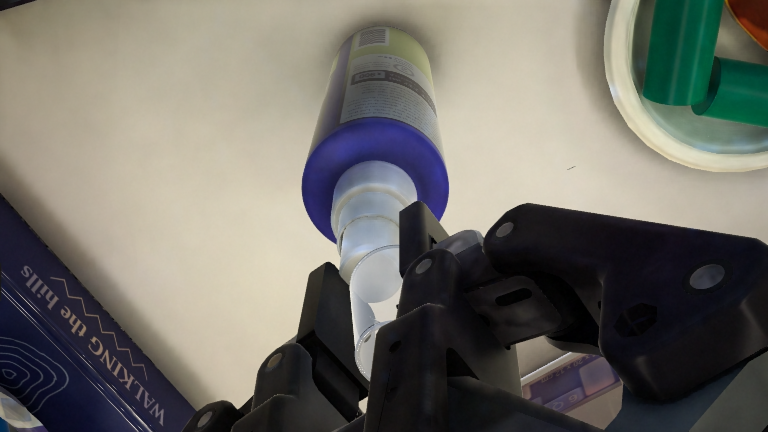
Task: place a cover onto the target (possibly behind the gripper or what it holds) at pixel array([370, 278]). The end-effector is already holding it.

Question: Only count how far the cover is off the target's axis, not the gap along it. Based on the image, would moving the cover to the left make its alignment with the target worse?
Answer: No
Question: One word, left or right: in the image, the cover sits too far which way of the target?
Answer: right
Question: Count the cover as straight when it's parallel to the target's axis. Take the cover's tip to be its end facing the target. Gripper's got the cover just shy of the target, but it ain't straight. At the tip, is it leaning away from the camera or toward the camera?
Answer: Away
